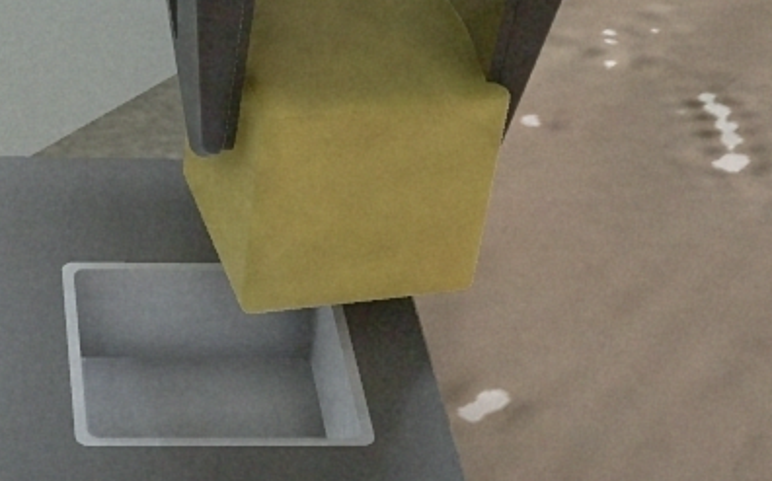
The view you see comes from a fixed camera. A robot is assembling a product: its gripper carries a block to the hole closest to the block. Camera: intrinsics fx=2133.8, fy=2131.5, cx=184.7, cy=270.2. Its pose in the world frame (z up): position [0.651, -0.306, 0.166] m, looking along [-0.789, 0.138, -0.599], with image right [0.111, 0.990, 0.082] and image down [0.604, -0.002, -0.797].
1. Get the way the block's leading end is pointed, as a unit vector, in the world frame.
[-0.03, 0.01, -1.00]
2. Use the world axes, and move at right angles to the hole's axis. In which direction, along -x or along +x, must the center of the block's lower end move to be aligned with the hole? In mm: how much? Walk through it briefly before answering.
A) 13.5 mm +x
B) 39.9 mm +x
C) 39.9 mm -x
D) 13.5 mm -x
Move right ≈ -9.8 mm, along [0.22, 0.98, 0.00]
Move farther from the camera ≈ -16.0 mm, along [-0.98, 0.22, 0.00]
x: -9.8 × 0.22 + -16.0 × -0.98 = 13.5 mm
Final answer: A
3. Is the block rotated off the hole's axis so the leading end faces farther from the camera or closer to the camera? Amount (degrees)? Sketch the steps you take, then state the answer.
If it were straight, the block would be seen about 55° from end-on
It's seen about 53° from end-on
Its back end leans 55 - 53 = 2° closer to the camera, so its leading end points farther from the camera
Final answer: Farther, 2°
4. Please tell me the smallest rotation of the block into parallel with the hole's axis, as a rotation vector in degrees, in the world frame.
[-1, -2, 0]
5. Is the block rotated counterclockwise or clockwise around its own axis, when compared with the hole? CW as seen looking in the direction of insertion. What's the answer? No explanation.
Counterclockwise
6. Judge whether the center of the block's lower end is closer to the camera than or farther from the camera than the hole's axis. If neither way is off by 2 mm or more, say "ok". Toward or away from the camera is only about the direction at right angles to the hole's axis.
Farther
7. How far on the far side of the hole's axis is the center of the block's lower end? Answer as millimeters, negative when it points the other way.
16.0
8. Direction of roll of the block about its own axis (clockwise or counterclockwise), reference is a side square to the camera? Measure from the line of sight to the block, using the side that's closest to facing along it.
Counterclockwise
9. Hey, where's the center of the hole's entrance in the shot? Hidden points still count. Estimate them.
(211, 349)
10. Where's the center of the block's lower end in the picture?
(323, 232)
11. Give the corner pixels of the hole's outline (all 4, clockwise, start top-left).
(73, 268), (322, 271), (362, 437), (87, 437)
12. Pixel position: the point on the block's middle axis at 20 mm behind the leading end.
(345, 74)
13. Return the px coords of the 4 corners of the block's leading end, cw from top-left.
(180, 173), (396, 153), (474, 293), (241, 319)
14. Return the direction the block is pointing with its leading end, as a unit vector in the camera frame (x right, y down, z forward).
[-0.07, 0.78, 0.62]
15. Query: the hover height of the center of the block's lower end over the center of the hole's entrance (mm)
5.0 mm
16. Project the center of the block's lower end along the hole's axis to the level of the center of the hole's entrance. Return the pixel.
(317, 269)
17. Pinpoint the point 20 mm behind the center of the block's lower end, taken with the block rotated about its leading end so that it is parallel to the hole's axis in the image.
(347, 71)
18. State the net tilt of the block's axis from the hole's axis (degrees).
2°
